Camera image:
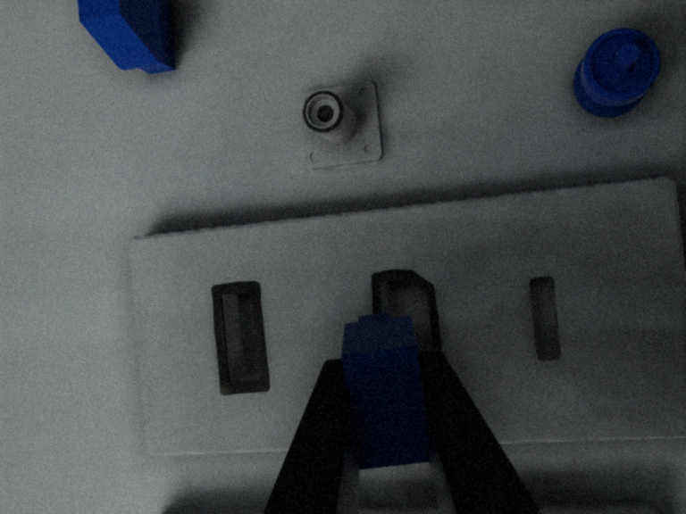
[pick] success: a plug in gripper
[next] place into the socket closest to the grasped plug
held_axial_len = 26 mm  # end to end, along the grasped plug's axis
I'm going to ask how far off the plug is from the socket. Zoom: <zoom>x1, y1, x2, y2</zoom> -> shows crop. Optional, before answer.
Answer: <zoom>290, 220, 500, 430</zoom>
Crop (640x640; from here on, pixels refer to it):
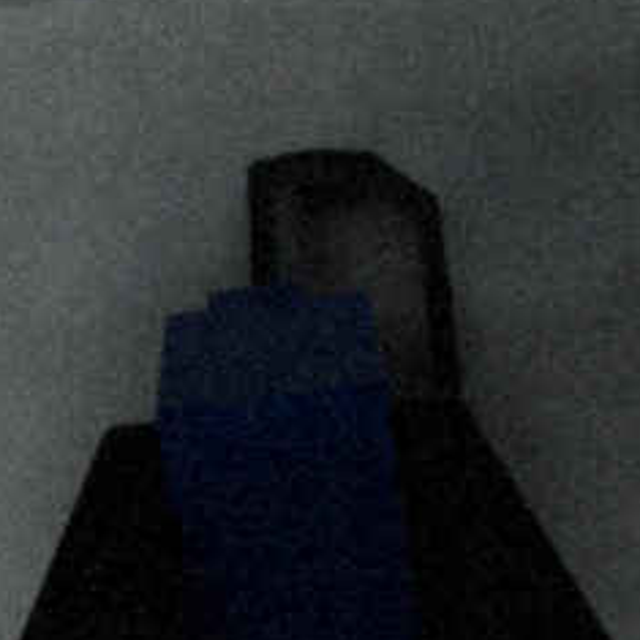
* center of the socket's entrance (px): (350, 315)
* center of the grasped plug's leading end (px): (286, 401)
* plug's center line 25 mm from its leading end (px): (295, 569)
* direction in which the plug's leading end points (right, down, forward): [0.04, -0.23, 0.97]
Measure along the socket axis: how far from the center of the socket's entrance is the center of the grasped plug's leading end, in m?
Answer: Unclear from nearly end-on: probably 0.001 to 0.017 m. A look from the side would settle it.
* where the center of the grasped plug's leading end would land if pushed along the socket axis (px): (296, 392)
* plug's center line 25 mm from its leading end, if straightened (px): (211, 465)
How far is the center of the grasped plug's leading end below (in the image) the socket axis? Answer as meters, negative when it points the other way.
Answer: +0.005
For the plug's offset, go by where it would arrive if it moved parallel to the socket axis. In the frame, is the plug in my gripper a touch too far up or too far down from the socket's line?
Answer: down
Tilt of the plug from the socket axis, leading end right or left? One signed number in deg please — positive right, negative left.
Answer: -10
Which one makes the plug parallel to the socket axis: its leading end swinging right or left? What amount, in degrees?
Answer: right, 10°
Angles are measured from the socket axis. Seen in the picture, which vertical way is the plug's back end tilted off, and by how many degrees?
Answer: Down, 13°
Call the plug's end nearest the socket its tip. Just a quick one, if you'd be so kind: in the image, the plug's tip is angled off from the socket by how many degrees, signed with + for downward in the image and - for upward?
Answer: -13°
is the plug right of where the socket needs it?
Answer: no
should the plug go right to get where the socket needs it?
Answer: yes
